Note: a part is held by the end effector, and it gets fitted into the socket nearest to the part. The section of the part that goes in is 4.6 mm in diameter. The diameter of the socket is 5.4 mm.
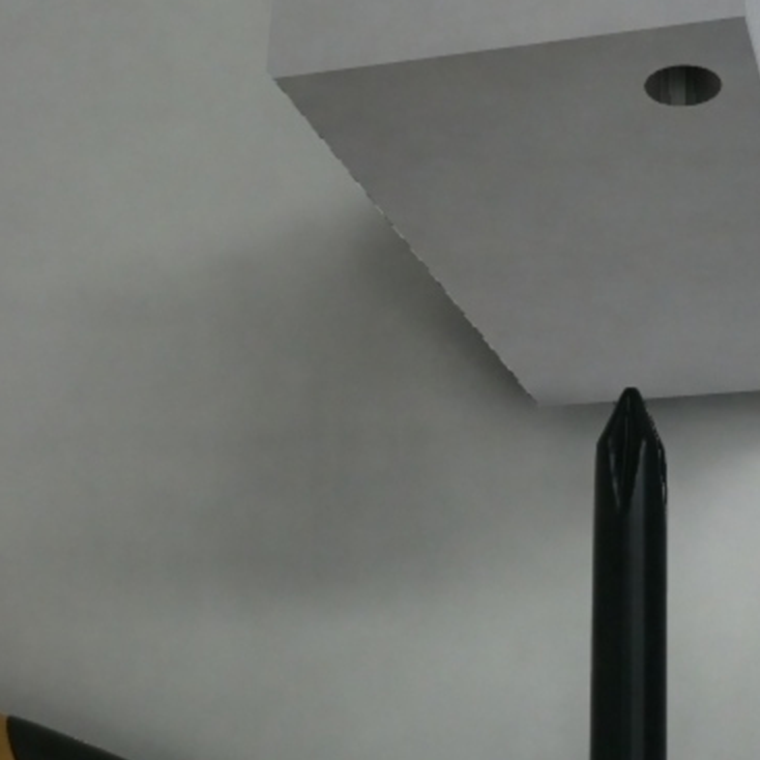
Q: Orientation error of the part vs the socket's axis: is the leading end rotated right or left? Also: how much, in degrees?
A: 1° right
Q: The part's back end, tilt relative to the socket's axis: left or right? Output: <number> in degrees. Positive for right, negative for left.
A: -1
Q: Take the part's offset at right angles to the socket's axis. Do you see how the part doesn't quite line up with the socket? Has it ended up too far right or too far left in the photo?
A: It's ended up too far left.
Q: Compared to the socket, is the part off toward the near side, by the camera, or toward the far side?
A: Toward the near side, 2.2 mm.
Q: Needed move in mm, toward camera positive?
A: -2.2 mm
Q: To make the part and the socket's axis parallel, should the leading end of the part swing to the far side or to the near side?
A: far side
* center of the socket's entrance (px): (682, 86)
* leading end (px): (631, 389)
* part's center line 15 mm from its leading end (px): (628, 628)
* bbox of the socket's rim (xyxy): [644, 65, 721, 106]
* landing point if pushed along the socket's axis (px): (631, 69)
